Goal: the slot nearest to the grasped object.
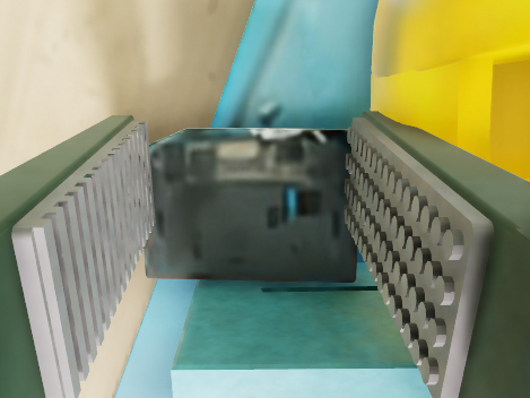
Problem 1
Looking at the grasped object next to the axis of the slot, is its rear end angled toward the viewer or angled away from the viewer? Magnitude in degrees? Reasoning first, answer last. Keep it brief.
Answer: Leading end at (247, 280)
30 mm back along its center line: (246, 142)
If it were straight, that would be at (244, 143)
The difference has a component of 2.3 px away from the viewer
At about 0.73 px/mm, that's 2.3 / 0.73 = 3.2 mm
Its rear end leans asin(3.2 / 30) = 6° that way, so its leading end points toward the viewer
Final answer: away, 6 degrees

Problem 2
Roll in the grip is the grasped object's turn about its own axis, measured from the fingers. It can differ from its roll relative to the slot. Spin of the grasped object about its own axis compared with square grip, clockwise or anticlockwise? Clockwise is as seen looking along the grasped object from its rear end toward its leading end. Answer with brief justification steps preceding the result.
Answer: Across its leading end, its midline runs from (145, 279) to (355, 282)
Square in the fingers, that would run from (142, 282) to (354, 279)
So it's rolled about 7° clockwise
Final answer: clockwise

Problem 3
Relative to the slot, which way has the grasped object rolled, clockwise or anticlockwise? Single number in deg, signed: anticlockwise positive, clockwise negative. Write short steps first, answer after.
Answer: Across its leading end, its midline runs from (145, 279) to (355, 282)
Matched to the slot, that would run from (143, 281) to (354, 279)
So it's rolled about 6° clockwise
Final answer: -6

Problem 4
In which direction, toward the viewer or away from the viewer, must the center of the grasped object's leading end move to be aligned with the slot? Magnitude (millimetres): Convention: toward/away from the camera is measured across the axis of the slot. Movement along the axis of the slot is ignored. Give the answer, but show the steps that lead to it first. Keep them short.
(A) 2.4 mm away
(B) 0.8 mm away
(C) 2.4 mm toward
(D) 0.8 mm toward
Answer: Leading end at (247, 280), slot at (374, 288)
Gap along the axis ≈ 0.5 mm
Pushed straight in, it lands at (247, 282)
Its miss has a component of 3.6 px away from the viewer
Scale that way ≈ 1.52 px/mm
Offset = 3.6 / 1.52 = 2.4 mm
Final answer: C
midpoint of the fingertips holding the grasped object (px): (247, 172)
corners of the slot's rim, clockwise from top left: (261, 287), (487, 284), (493, 288), (261, 292)
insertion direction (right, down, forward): [0.03, 0.92, 0.38]
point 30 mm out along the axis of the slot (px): (385, 143)
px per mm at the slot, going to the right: 4.8
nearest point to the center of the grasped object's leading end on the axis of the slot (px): (374, 286)
